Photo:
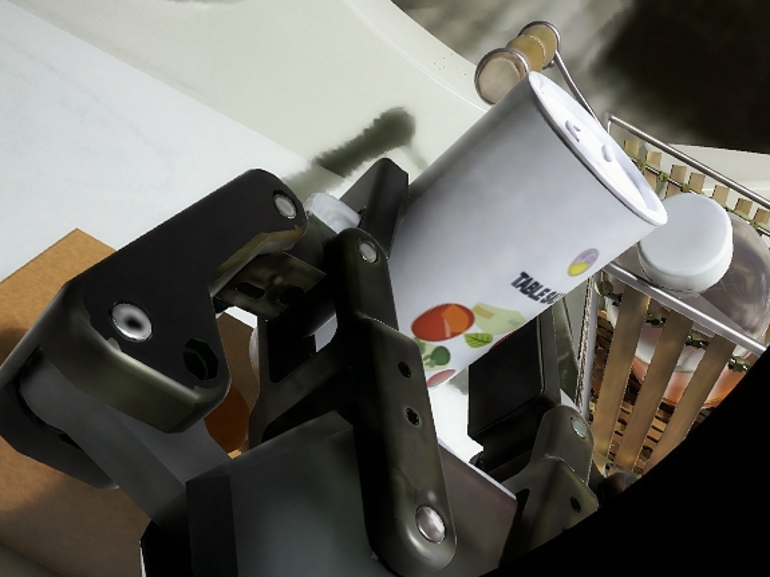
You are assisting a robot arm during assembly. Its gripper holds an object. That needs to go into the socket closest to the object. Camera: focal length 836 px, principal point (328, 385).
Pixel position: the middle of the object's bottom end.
(311, 384)
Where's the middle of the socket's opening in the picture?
(178, 399)
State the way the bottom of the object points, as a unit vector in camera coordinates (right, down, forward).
[-0.65, 0.55, 0.53]
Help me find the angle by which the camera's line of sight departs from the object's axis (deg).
57
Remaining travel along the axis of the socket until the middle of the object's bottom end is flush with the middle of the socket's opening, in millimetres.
23 mm
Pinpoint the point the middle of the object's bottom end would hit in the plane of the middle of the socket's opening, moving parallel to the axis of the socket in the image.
(275, 444)
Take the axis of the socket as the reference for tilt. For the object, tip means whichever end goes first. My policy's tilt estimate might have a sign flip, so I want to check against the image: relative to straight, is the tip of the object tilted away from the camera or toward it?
The tip is tilted away from the camera.
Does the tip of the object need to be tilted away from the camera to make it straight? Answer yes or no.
no
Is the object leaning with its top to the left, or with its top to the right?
Top to the right
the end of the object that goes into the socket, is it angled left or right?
left
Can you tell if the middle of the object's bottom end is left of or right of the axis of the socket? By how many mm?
29 mm right
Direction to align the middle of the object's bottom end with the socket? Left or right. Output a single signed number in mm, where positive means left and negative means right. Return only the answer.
29
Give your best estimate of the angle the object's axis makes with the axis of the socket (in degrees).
16
